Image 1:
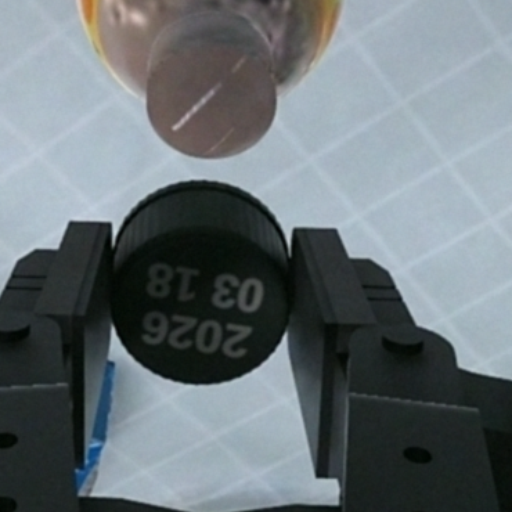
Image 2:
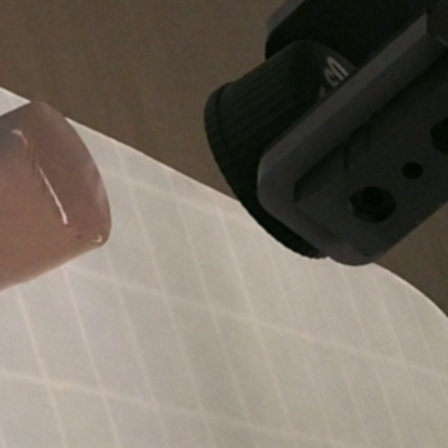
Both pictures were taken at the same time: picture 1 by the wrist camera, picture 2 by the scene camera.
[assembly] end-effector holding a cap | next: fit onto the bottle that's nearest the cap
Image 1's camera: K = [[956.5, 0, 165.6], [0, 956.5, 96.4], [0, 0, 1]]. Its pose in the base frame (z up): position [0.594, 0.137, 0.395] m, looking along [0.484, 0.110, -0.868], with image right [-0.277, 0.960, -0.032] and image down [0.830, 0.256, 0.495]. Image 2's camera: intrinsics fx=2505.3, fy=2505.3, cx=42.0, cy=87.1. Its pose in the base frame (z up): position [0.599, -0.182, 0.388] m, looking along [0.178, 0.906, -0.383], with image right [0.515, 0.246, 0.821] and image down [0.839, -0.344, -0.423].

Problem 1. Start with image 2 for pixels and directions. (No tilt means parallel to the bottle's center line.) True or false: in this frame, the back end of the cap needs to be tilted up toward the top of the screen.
False
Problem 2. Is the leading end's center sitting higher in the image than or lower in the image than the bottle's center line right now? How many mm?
13.8 mm lower
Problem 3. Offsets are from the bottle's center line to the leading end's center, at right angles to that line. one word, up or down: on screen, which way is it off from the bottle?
down
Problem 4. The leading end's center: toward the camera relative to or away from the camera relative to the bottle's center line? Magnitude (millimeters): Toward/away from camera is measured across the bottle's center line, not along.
6.1 mm away
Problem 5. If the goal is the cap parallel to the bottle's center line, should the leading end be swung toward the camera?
yes
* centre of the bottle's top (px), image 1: (211, 104)
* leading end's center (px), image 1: (200, 259)
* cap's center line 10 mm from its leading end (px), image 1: (200, 289)
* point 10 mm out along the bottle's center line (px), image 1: (211, 132)
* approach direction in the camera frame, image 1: [0.03, -0.50, 0.87]
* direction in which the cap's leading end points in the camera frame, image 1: [0.04, -0.32, 0.95]
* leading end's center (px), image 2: (270, 174)
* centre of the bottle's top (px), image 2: (66, 173)
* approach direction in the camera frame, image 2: [-0.82, 0.42, 0.38]
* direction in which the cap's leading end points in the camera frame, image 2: [-0.70, 0.55, 0.46]
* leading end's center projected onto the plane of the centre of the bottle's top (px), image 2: (118, 246)
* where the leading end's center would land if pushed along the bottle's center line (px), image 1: (200, 169)
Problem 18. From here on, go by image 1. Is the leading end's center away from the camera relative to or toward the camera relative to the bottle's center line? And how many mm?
14.9 mm away
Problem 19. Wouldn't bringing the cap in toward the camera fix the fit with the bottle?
Yes
